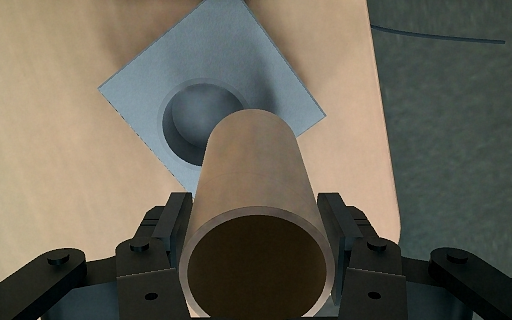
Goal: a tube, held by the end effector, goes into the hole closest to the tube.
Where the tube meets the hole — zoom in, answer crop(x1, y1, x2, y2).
crop(150, 0, 440, 290)
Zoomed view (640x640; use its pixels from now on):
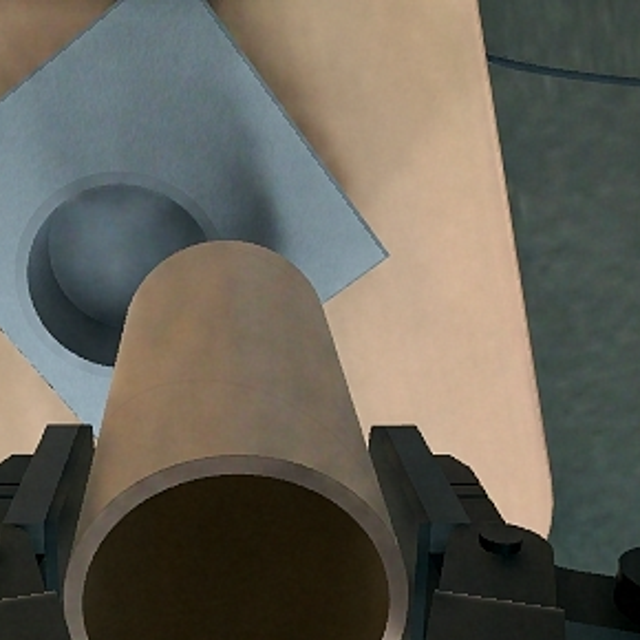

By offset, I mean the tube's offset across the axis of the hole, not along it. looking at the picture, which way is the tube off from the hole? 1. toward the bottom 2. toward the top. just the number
1

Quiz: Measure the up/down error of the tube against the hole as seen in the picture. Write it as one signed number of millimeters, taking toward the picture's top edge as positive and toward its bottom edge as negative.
-7 mm

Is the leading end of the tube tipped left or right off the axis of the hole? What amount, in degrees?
0°

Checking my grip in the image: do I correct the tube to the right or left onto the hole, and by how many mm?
Left, 25 mm

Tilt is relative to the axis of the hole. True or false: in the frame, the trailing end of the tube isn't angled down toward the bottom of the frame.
False

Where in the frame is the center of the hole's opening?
(122, 278)

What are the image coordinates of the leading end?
(226, 338)

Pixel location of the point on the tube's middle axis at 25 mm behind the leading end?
(227, 383)

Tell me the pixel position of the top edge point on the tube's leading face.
(225, 240)

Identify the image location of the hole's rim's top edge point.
(118, 183)

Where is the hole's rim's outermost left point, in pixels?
(27, 279)

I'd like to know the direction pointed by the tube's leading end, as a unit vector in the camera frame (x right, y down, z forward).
[-0.02, -0.37, 0.93]

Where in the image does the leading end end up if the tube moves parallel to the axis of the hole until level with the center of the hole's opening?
(224, 303)
